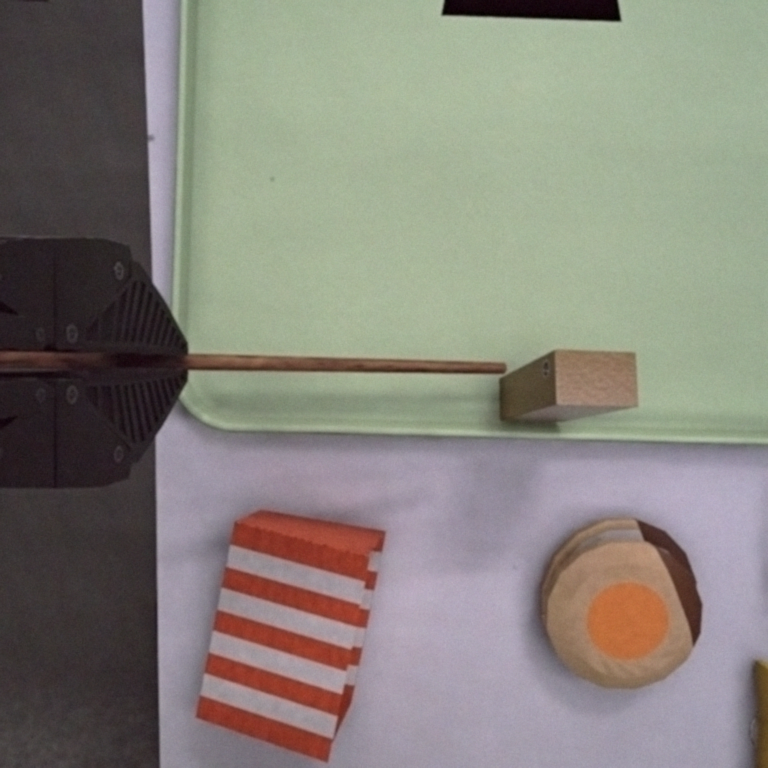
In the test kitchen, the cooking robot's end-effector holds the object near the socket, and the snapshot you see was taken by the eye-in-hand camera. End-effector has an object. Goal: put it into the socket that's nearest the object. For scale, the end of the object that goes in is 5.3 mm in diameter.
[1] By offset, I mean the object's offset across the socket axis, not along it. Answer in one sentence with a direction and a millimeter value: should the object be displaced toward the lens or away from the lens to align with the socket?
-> It should be displaced 8 mm toward the lens.

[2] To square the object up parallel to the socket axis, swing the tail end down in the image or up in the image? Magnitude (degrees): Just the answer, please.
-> Up, 1°

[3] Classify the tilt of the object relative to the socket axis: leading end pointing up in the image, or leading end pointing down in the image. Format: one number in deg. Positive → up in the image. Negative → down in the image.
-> 1

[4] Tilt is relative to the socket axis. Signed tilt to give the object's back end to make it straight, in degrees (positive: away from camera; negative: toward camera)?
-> +11°

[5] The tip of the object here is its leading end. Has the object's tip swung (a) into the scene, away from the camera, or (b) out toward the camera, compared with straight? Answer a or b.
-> a

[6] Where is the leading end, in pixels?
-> (504, 368)

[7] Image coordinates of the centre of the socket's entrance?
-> (545, 368)

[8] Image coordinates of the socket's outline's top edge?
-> (546, 361)

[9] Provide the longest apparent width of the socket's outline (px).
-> 15 px

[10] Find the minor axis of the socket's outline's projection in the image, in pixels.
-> 6 px

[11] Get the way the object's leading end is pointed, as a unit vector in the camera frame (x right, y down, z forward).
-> [0.95, 0.01, 0.30]

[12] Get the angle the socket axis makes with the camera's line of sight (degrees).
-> 68°

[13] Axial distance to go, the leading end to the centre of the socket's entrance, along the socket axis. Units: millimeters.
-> 15 mm

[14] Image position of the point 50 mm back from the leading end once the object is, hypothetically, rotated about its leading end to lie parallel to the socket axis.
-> (387, 364)
